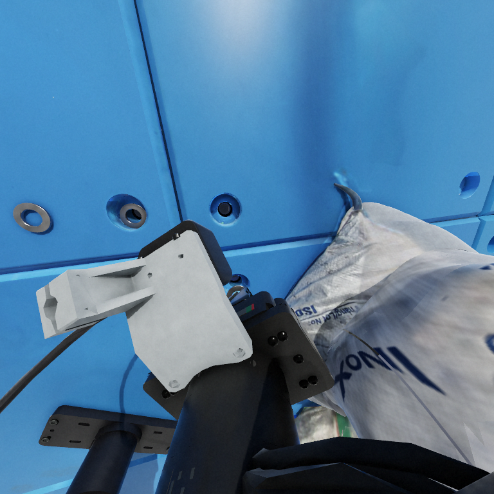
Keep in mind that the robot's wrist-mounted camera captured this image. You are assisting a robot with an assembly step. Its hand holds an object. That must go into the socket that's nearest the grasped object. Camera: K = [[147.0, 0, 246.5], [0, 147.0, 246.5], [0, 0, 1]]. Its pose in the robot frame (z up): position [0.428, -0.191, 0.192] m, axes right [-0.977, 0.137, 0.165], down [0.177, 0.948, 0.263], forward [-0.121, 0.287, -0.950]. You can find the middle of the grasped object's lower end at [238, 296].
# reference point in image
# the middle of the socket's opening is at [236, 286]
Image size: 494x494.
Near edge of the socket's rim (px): [234, 274]
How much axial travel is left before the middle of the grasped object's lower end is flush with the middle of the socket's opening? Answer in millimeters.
Unclear from this far: about 22 to 45 mm. A closer look would settle it.
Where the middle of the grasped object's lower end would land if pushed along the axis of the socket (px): [236, 285]
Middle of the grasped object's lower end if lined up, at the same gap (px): [238, 297]
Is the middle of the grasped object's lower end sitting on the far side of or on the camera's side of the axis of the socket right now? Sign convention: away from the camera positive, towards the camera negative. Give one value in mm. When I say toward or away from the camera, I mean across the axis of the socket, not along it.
-2
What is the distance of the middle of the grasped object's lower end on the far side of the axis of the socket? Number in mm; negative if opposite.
-2
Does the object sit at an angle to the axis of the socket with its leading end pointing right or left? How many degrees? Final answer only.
Right, 3°
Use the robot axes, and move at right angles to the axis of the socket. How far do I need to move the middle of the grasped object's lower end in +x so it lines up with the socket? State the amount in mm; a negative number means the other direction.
0
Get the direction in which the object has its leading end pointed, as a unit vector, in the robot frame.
[-0.05, 0.17, -0.98]
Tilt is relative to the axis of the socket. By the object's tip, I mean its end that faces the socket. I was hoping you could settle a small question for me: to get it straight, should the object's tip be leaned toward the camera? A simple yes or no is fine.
Yes
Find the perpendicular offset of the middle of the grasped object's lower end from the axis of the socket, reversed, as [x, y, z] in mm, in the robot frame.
[-0.2, 1.7, 0.0]
